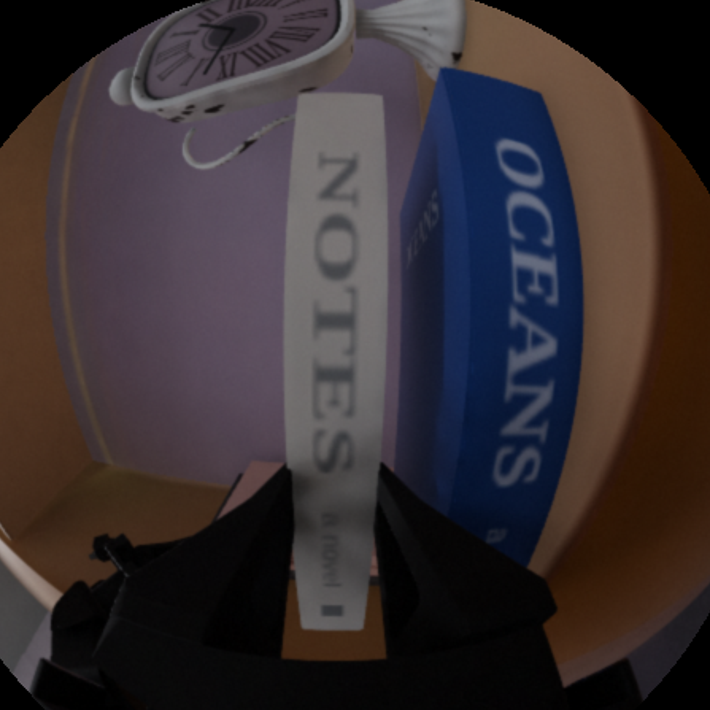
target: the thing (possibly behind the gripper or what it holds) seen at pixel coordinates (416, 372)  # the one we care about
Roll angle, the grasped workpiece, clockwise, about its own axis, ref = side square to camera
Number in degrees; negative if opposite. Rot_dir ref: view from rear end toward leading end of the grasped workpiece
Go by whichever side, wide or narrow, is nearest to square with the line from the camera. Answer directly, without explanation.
7
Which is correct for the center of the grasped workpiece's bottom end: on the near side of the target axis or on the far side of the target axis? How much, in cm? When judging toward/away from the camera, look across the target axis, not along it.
Unclear from this view: somewhere between 0.10 cm to the far side and 2.20 cm to the far side. A closer look or another angle would help.
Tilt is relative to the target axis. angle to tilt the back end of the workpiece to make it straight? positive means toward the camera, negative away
-5°
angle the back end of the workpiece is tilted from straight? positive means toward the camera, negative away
+5°
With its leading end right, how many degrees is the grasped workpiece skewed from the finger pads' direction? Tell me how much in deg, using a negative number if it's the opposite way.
89
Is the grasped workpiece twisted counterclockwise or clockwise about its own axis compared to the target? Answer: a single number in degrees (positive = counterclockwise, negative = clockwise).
0
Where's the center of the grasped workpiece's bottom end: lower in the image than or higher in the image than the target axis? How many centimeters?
0.04 cm lower
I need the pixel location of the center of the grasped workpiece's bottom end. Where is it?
(362,372)
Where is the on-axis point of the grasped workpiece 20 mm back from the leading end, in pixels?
(328,371)
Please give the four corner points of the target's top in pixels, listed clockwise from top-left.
(440,66), (409,651), (391,495), (399,214)
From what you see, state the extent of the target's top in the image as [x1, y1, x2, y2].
[391, 66, 440, 651]
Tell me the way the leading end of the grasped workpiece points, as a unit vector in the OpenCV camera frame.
[1.00, 0.02, 0.01]
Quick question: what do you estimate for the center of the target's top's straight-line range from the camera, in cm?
16.0 cm
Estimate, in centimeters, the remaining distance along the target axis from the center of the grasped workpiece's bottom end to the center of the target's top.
2.98 cm
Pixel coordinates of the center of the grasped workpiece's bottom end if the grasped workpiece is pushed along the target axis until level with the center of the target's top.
(412,373)
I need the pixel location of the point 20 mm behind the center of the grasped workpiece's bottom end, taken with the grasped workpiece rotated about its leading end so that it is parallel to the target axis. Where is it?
(328,371)
